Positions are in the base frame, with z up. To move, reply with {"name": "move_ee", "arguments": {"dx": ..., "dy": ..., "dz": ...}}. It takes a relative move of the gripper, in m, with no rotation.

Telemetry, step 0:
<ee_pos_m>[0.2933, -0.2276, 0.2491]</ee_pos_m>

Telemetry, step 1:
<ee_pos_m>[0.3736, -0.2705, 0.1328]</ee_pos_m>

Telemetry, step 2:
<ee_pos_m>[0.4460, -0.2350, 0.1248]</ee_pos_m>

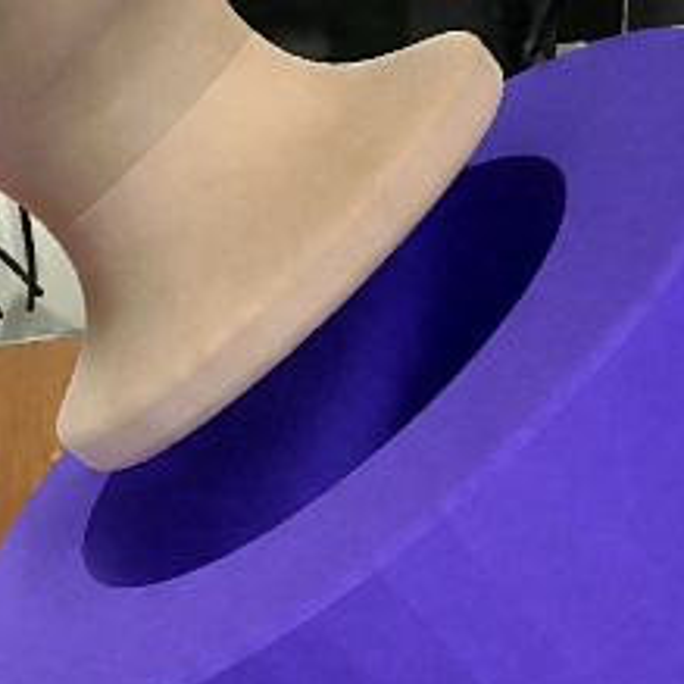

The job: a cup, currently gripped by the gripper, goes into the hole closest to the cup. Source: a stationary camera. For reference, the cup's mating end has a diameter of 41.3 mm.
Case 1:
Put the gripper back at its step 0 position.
{"name": "move_ee", "arguments": {"dx": -0.1527, "dy": 0.0074, "dz": 0.1243}}

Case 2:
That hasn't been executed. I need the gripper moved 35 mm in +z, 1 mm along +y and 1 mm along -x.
{"name": "move_ee", "arguments": {"dx": -0.0010, "dy": 0.0010, "dz": 0.0350}}
